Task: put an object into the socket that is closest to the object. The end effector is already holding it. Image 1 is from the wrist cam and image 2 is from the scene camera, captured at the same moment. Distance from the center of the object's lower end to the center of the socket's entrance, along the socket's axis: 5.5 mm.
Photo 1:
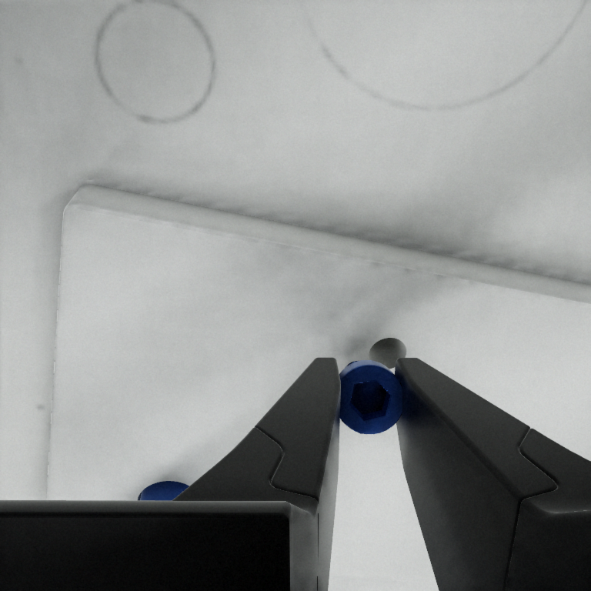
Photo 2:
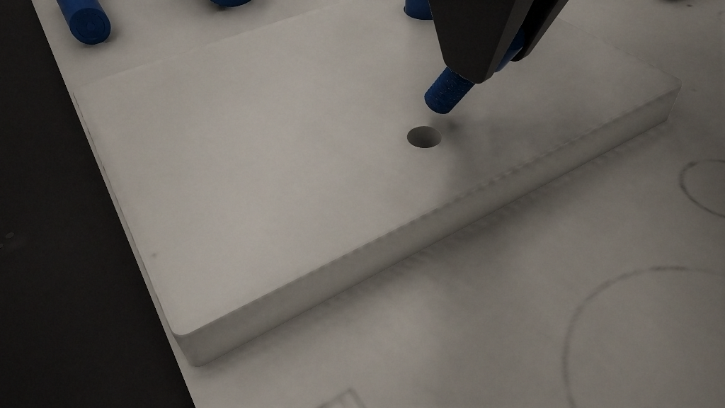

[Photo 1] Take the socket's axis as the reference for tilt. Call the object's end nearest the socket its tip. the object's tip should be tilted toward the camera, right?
yes
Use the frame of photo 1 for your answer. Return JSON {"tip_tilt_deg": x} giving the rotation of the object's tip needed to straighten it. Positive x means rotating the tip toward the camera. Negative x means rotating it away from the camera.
{"tip_tilt_deg": 30}
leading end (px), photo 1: (358, 377)
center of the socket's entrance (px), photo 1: (387, 354)
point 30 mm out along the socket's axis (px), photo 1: (423, 443)
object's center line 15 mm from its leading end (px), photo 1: (363, 387)
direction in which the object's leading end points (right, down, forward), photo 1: [0.04, 0.01, 1.00]
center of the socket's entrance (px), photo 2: (424, 136)
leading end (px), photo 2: (437, 102)
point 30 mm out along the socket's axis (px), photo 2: (428, 31)
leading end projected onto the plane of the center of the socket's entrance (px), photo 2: (436, 119)
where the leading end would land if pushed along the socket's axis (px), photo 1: (354, 363)
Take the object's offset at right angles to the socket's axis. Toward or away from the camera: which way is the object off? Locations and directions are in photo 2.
Away from the camera
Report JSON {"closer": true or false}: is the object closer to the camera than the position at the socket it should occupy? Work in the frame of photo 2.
{"closer": false}
